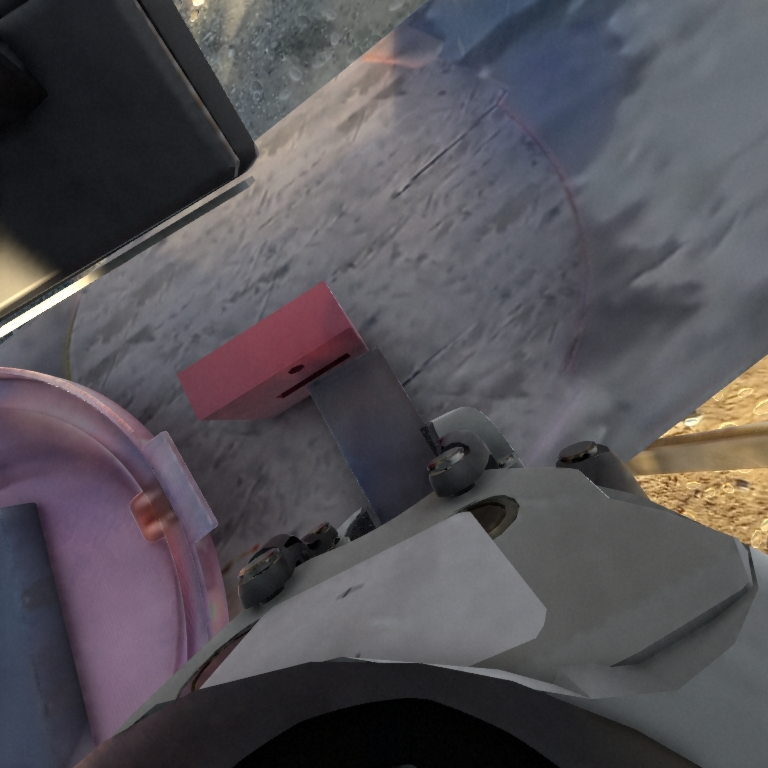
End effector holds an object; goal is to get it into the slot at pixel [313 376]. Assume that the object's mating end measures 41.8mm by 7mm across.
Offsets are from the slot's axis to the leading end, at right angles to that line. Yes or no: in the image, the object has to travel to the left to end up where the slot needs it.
Yes

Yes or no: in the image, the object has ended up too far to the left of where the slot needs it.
No

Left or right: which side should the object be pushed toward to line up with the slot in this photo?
left

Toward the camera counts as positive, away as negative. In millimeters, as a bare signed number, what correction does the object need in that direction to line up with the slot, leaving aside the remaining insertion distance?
-3

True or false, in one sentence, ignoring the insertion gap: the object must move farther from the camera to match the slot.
True, it must move farther from the camera.

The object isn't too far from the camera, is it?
No, it isn't.
